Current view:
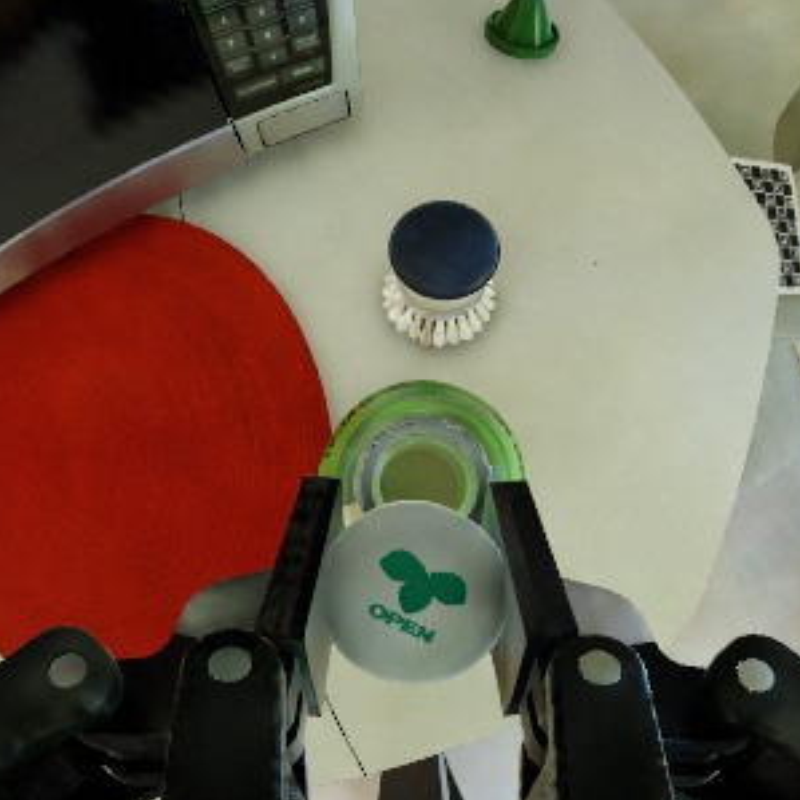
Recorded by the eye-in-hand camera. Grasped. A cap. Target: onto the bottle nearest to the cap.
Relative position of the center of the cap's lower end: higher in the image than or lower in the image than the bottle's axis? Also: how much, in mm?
lower, 18 mm

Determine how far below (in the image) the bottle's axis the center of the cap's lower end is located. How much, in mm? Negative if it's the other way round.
18

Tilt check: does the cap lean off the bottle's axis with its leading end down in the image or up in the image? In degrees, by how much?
0 degrees

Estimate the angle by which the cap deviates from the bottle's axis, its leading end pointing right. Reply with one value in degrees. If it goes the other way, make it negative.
-1

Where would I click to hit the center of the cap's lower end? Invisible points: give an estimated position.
[412, 579]

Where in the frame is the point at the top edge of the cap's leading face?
[412, 499]

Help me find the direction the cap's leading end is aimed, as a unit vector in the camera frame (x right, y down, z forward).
[-0.08, 0.30, 0.95]

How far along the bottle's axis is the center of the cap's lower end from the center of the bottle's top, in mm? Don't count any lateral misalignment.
Can't tell exactly when looking along the axis: about 2 to 14 mm. A look from the side would settle it.

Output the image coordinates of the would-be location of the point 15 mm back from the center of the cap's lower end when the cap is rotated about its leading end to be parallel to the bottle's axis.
[411, 596]

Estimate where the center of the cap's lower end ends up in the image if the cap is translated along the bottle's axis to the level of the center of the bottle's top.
[412, 573]
